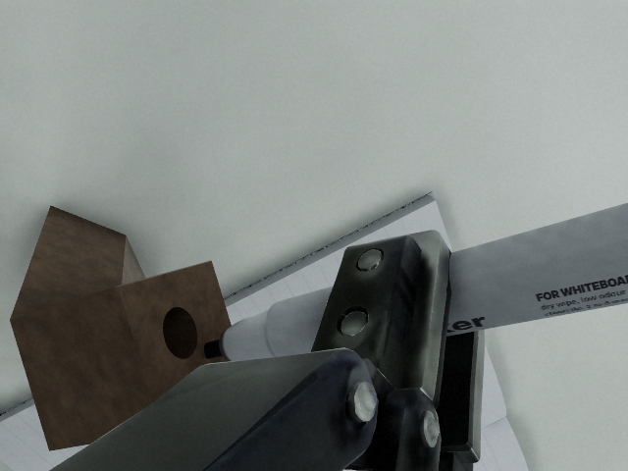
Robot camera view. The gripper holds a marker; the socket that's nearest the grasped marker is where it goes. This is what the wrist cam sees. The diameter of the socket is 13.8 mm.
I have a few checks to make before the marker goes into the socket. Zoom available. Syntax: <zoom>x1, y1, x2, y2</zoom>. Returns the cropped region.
<zoom>120, 240, 350, 470</zoom>
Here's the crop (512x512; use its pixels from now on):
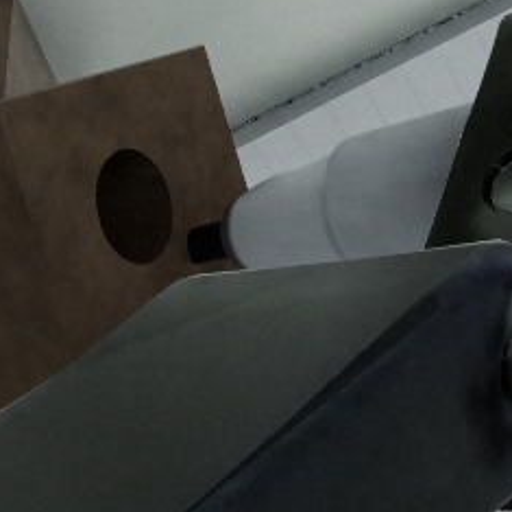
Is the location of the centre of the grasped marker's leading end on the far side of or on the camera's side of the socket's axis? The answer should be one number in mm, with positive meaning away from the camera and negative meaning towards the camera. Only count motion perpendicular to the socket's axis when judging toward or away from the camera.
7.5
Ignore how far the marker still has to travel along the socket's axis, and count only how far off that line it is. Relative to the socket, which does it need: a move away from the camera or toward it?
toward
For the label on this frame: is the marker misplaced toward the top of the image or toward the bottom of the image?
Bottom
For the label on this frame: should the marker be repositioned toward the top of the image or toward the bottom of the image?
Top
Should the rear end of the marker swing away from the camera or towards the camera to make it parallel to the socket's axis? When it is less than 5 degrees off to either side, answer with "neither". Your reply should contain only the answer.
Away
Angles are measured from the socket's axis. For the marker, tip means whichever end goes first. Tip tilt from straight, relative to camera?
6° away from the camera.
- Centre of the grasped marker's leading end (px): (190, 247)
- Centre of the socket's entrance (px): (135, 205)
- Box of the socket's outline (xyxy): [95, 148, 172, 264]
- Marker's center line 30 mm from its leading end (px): (387, 201)
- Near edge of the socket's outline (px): (97, 214)
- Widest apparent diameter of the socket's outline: 117 px
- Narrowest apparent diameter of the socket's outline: 74 px
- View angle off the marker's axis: 47 degrees
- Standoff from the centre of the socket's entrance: 0.9 mm
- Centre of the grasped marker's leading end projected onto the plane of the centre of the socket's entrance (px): (184, 248)
